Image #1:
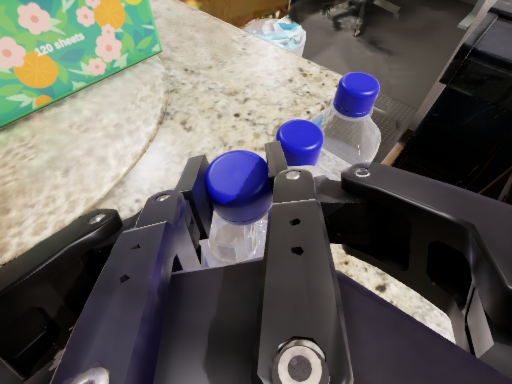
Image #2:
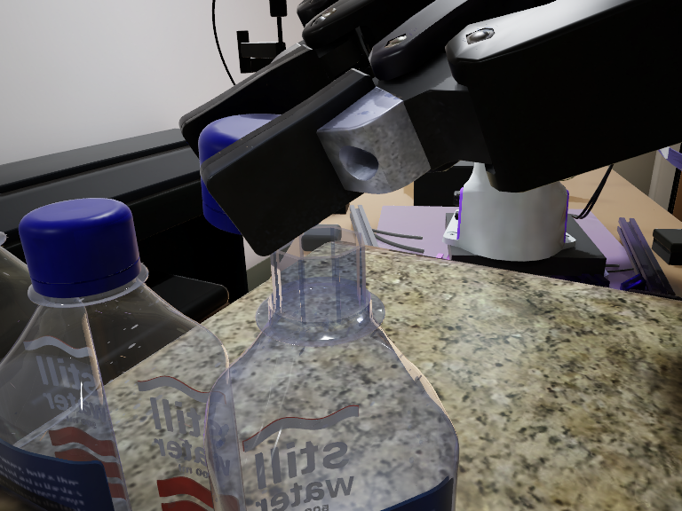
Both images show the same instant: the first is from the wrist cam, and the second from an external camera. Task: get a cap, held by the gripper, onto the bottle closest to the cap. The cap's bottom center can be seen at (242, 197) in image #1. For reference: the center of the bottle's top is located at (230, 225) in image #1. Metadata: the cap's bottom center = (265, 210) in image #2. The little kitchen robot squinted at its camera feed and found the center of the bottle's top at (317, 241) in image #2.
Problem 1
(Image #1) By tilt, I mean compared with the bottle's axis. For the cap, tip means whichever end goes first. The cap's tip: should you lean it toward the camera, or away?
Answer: toward
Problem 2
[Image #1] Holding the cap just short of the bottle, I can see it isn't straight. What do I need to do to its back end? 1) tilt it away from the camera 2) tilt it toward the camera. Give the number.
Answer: 1
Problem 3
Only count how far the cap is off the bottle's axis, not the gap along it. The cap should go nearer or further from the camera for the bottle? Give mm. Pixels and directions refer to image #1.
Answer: Nearer, 10.3 mm.
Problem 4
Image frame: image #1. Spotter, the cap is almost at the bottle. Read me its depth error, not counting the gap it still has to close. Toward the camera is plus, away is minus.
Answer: -10.3 mm
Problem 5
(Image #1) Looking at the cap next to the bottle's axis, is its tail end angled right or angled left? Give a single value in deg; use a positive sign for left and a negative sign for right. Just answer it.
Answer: +7
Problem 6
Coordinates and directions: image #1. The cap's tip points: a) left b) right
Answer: b
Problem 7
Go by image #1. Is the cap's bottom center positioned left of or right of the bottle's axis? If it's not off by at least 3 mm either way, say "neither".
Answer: right
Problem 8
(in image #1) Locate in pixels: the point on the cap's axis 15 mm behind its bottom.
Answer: (237, 180)
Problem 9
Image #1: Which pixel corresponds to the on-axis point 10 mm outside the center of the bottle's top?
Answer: (229, 215)
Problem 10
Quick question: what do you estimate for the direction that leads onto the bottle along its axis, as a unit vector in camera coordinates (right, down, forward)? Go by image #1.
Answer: [-0.01, 0.57, 0.82]
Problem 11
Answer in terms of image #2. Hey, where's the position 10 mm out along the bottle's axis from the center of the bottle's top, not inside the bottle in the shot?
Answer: (315, 201)
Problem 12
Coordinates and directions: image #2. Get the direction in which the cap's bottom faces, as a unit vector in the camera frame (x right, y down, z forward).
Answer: [-0.05, 0.89, 0.46]
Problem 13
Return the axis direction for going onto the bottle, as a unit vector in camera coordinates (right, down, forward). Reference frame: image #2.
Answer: [0.03, 0.93, 0.37]
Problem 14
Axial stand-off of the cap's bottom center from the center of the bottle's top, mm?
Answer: 7.1 mm
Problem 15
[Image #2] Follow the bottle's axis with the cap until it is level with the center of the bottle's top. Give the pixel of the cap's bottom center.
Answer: (268, 238)
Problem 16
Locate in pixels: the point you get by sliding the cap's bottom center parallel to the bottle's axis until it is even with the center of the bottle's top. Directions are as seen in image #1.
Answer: (243, 205)
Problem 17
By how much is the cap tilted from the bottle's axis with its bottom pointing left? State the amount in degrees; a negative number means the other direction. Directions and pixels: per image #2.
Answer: +4
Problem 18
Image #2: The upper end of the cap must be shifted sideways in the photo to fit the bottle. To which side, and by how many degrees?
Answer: Left, 4°
